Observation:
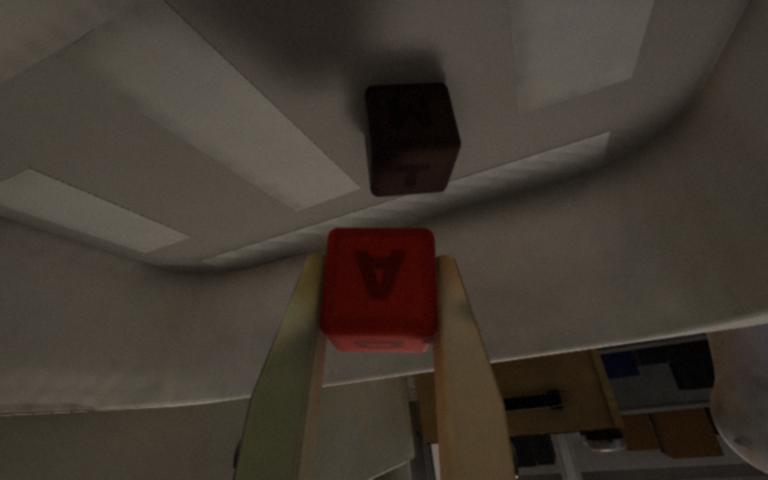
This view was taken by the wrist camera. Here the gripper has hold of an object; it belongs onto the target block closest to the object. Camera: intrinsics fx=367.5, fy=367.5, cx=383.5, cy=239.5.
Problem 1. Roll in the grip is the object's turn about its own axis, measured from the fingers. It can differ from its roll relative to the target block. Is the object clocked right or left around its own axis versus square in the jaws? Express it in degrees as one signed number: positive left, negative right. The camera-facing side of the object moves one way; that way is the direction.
1
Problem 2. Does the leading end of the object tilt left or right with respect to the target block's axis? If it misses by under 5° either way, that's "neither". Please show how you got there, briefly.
Leading end at (382, 246)
30 mm back along its center line: (380, 331)
If it were straight, that would be at (392, 331)
The difference has a component of 11.6 px left
At about 3.09 px/mm, that's 11.6 / 3.09 = 3.8 mm
Its rear end leans asin(3.8 / 30) = 7° that way, so its leading end points right
Final answer: Right
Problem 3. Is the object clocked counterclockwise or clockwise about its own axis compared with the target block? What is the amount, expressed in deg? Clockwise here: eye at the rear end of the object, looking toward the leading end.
4° counterclockwise
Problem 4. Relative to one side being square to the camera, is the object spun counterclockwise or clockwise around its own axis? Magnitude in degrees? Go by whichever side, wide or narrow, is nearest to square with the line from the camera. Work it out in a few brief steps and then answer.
Across its leading end, its midline runs from (336, 246) to (428, 247)
Square to the camera, that would run from (336, 245) to (428, 247)
So it's rolled about 2° counterclockwise
Final answer: 2° counterclockwise
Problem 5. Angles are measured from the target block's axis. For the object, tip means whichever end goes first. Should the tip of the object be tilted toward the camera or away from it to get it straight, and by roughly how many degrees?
Toward the camera, 2°
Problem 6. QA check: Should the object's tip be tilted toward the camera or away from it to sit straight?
The tip should be tilted 2° toward the camera.
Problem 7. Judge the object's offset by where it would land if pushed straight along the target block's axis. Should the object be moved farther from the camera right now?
Yes
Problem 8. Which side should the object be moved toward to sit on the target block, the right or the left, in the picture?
right
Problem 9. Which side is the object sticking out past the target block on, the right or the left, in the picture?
left
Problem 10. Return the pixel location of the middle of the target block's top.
(413, 175)
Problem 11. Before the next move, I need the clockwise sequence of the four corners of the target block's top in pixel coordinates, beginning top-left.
(374, 152), (461, 147), (444, 193), (373, 199)
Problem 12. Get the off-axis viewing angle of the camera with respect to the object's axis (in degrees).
65
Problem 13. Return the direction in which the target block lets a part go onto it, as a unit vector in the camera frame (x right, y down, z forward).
[-0.11, -0.90, 0.41]
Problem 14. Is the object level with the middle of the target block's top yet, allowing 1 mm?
No
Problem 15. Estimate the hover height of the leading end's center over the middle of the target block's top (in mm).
31.7
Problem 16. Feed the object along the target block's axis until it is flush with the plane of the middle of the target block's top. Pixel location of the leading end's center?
(373, 173)
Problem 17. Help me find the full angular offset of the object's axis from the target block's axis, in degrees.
8
